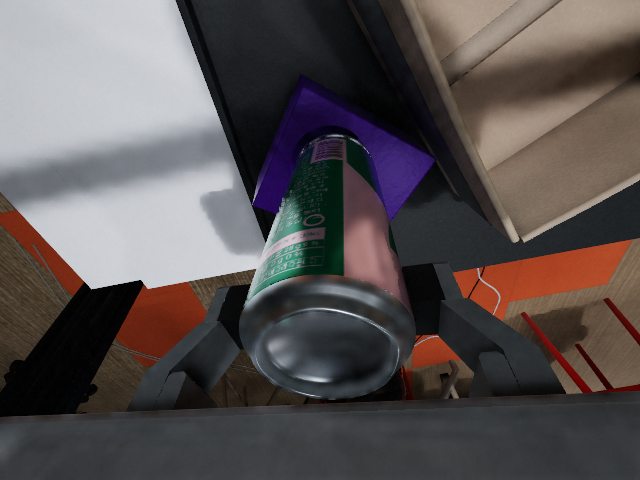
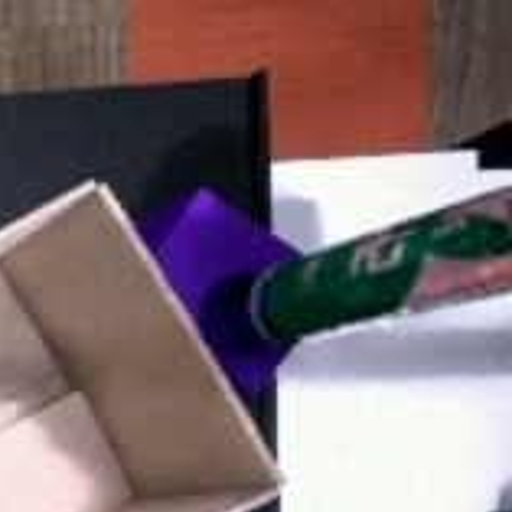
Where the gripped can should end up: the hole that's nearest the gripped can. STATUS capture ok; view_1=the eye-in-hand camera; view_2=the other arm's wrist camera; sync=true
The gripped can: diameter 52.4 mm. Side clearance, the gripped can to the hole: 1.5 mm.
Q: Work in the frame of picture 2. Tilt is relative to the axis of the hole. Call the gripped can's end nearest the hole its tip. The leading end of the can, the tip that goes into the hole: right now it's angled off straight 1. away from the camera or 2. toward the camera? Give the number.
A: 2

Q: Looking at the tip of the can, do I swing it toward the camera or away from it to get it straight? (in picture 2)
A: Away

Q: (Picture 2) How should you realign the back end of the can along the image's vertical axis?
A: Tilt it up

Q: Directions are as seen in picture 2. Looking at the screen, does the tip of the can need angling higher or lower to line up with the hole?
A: Lower

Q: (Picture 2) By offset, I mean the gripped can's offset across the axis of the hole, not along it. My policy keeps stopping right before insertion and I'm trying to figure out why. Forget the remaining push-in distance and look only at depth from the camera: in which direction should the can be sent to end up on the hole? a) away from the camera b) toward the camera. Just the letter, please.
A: a

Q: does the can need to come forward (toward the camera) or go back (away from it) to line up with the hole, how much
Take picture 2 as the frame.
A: back, 2.5 mm

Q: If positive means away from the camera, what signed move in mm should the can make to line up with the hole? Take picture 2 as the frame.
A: +2.5 mm

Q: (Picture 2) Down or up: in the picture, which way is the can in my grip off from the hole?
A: down

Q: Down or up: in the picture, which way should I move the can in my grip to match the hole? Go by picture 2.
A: up

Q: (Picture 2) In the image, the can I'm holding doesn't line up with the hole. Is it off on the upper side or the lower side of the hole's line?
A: lower
